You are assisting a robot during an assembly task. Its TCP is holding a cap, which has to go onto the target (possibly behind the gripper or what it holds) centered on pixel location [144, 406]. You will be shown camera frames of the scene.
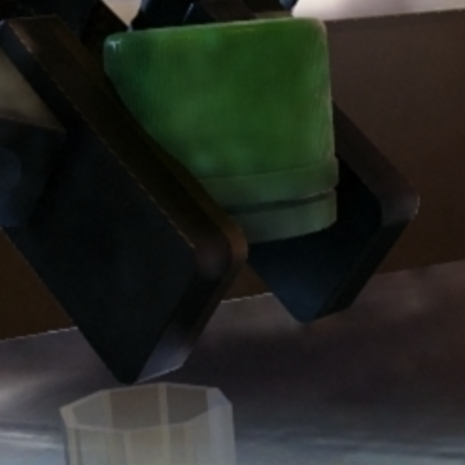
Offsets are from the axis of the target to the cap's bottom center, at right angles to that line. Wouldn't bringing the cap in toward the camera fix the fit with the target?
Yes

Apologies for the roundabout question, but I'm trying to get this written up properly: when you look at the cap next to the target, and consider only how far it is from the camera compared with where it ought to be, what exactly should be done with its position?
Move it closer to the camera
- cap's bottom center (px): (229, 227)
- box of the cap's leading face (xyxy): [122, 209, 336, 248]
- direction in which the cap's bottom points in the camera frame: [0.08, 0.96, 0.26]
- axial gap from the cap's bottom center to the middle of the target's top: 19.7 mm
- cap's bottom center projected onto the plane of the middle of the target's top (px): (241, 390)
